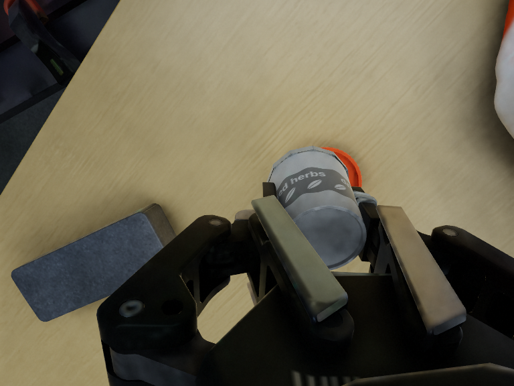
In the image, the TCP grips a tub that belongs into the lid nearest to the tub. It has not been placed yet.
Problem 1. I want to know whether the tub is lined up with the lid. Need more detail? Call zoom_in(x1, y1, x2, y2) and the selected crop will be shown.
zoom_in(210, 40, 410, 240)
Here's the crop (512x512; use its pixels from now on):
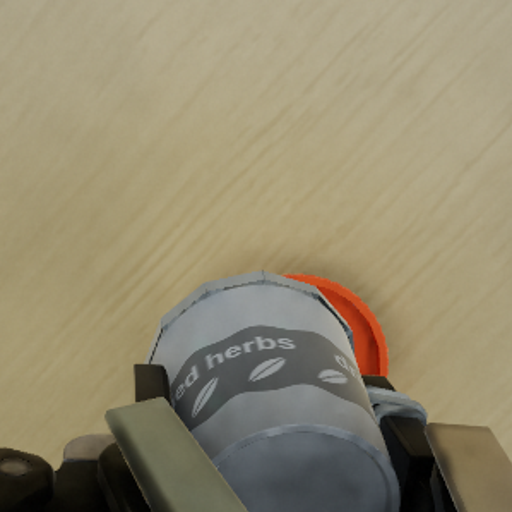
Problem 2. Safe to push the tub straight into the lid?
Not yet. Tilt the tub's rear end 7° left and 19° up in the image, pivoting on its leading end. Move the tub 15.3 mm right and 10.0 mm down in the image. Then guide it straight in.
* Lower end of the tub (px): (247,367)
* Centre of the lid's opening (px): (293,367)
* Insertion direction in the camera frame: [0.10, -0.22, 0.97]
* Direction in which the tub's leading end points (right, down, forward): [-0.02, -0.52, 0.85]
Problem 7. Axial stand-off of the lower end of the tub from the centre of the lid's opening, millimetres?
Unclear from nearly end-on: roughly 44 to 69 mm. A look from the side would settle it.
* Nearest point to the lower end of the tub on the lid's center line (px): (317,414)
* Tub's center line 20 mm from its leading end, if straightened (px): (252,387)
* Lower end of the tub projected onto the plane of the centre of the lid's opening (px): (239,330)
